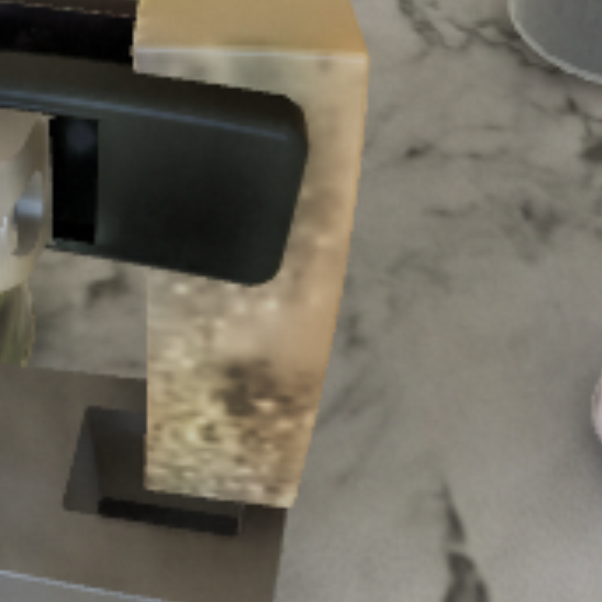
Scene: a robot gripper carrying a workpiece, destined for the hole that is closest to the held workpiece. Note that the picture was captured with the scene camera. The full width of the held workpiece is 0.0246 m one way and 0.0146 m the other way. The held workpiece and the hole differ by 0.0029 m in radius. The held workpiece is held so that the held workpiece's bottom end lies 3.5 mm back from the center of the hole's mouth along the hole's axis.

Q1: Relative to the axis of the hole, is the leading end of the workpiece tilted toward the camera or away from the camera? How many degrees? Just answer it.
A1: Toward, 9°
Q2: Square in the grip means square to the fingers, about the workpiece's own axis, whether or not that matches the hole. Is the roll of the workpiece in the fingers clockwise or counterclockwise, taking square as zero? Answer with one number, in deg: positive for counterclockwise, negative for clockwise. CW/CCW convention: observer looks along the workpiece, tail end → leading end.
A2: 2
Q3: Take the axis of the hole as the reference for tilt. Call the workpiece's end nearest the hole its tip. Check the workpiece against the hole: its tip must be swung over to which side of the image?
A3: Right
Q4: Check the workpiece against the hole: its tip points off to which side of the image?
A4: Left
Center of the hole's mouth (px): (159, 468)
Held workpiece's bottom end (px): (222, 463)
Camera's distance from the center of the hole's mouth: 14.8 cm
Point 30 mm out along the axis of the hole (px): (155, 366)
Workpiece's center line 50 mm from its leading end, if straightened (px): (235, 255)
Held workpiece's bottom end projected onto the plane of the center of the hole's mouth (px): (221, 473)
